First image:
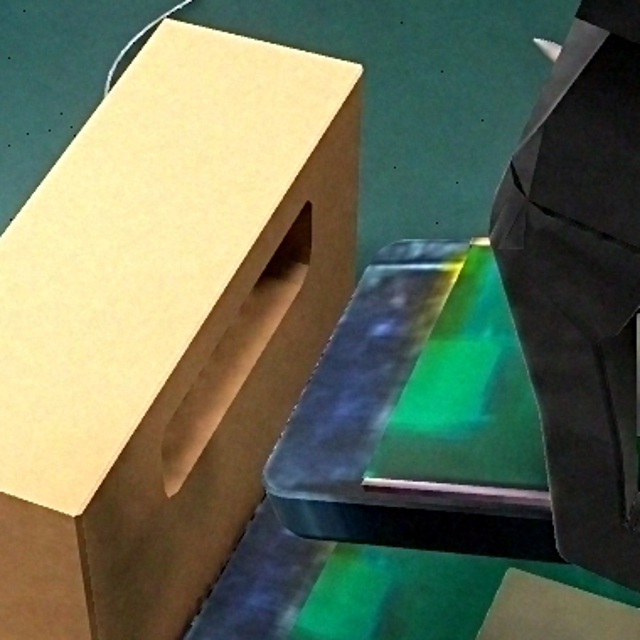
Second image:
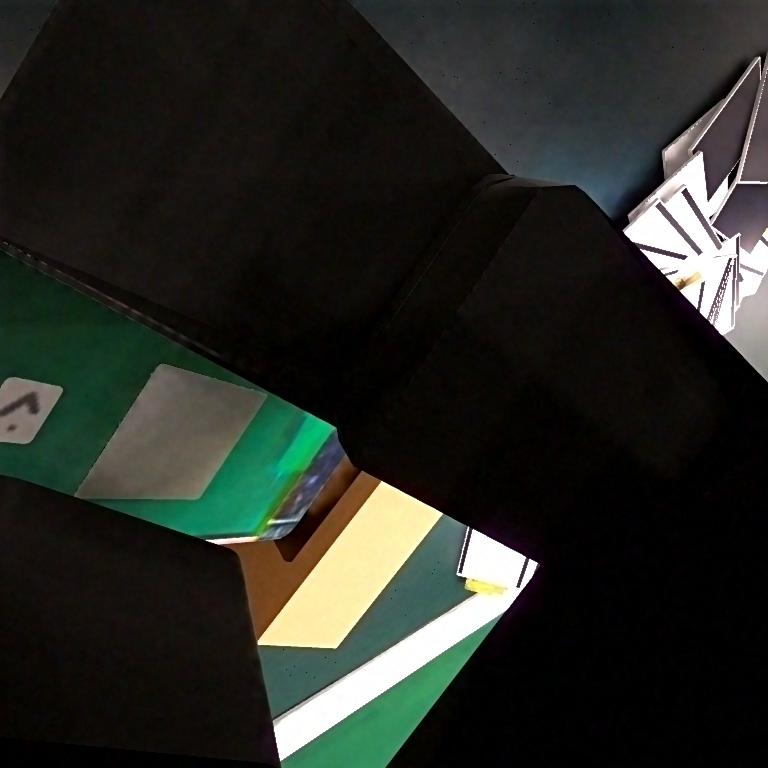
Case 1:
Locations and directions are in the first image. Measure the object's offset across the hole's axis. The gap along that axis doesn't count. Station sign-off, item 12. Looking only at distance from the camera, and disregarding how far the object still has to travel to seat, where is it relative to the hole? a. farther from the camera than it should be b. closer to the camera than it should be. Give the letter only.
b

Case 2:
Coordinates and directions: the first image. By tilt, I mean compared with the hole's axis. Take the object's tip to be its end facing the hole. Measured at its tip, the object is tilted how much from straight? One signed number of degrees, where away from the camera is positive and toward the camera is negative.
+13°

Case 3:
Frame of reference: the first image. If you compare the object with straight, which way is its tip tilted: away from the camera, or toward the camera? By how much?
Away from the camera, 13 degrees

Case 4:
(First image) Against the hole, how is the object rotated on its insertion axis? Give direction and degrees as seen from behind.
Anticlockwise 2°

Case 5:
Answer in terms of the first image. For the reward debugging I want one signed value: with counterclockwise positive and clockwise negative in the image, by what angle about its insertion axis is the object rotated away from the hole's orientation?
2°

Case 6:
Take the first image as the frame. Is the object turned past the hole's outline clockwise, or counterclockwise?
counterclockwise

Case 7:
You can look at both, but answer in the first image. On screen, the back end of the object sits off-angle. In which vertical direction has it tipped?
Up

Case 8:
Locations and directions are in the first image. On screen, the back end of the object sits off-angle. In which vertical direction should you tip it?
Down

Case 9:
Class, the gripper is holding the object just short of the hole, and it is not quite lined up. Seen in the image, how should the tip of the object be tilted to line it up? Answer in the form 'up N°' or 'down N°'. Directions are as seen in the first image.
up 13°
